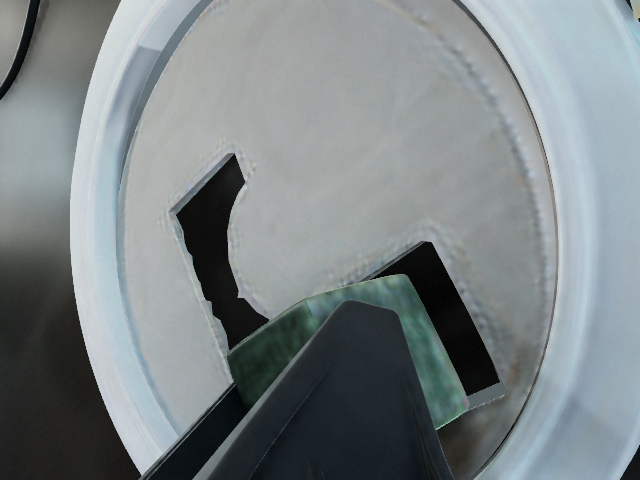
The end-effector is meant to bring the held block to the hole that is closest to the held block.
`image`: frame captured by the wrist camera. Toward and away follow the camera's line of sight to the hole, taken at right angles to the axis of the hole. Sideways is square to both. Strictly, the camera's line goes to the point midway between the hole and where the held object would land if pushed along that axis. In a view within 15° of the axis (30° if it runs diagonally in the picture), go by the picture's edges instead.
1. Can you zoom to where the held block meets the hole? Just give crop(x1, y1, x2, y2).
crop(200, 120, 560, 480)
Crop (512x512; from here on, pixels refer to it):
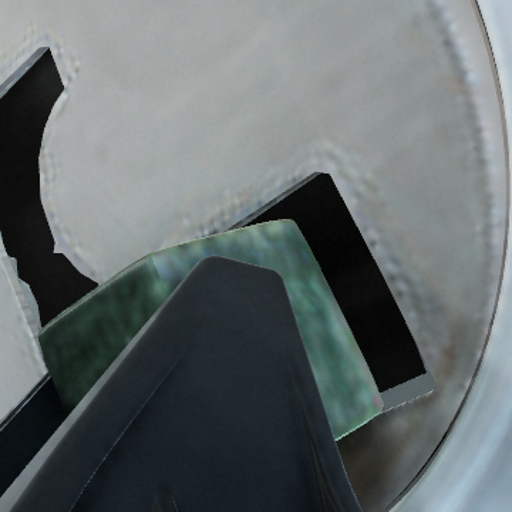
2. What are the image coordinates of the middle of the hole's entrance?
[284, 323]
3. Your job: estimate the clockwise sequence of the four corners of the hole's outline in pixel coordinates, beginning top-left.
[159, 271], [325, 164], [444, 389], [247, 468]
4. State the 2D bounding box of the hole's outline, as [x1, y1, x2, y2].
[159, 164, 444, 468]
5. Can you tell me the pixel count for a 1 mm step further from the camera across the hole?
5.5
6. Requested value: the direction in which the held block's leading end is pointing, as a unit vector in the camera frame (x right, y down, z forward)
[0.71, -0.11, 0.70]
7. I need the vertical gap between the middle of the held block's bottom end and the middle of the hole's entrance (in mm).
2.1
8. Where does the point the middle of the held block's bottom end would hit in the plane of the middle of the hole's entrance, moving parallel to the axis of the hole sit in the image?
[279, 339]
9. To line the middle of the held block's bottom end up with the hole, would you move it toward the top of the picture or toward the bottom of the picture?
Up
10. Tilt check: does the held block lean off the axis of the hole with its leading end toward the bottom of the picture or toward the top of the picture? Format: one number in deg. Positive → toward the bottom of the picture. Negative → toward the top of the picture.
-1
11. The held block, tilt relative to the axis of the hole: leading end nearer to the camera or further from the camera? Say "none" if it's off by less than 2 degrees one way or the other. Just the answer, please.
Nearer
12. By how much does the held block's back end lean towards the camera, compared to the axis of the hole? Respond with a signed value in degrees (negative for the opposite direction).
-7
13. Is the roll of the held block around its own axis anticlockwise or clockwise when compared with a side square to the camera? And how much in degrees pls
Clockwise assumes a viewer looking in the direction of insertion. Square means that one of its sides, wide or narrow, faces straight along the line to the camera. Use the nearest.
3 degrees anticlockwise
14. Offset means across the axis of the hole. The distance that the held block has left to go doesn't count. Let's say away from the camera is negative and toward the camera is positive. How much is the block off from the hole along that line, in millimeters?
-2.0 mm
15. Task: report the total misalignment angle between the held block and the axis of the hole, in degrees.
7
